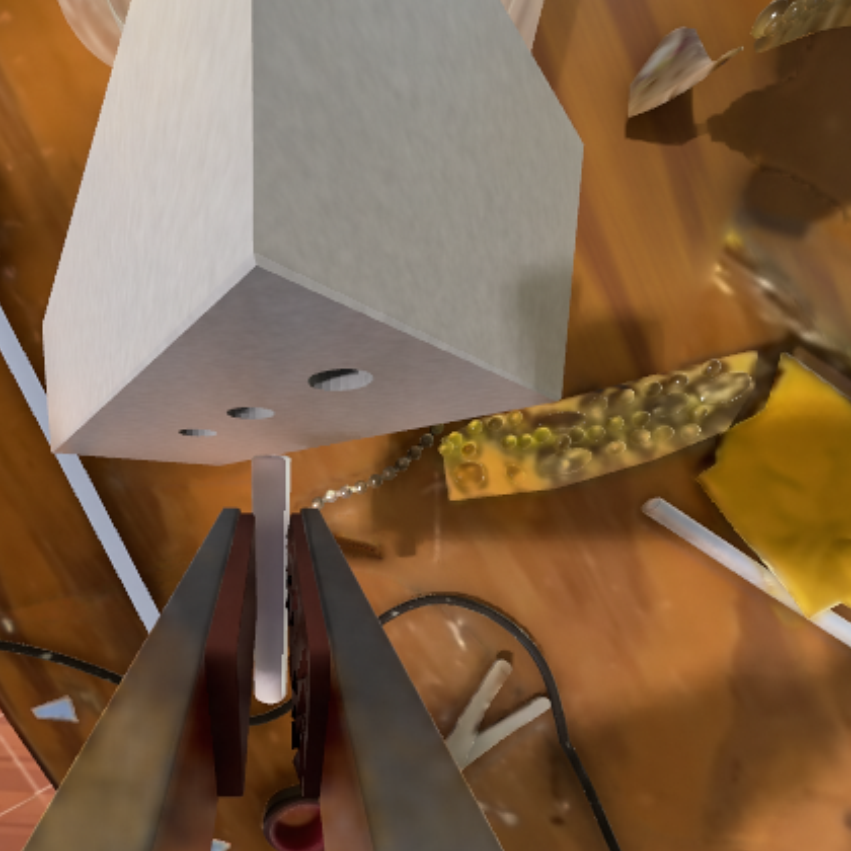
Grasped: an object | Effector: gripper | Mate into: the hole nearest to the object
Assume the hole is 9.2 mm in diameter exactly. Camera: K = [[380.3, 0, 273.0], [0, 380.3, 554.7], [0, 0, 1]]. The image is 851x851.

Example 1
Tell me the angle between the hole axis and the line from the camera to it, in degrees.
77°
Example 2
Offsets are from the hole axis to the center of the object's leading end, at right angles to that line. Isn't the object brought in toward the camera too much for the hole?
Yes
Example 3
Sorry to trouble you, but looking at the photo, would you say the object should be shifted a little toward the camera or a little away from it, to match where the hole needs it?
away
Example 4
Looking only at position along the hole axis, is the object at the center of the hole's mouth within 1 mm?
no
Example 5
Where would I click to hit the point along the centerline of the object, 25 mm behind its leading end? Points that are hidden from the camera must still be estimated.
[270, 580]
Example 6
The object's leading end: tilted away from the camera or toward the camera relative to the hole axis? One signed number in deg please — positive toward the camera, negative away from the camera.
12
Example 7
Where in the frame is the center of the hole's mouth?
[250, 413]
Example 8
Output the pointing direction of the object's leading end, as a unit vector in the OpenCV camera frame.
[0.00, -0.95, -0.32]
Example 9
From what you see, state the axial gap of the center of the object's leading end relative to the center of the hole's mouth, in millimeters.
8.3 mm
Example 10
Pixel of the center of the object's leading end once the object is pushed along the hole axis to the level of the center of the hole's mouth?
[270, 409]
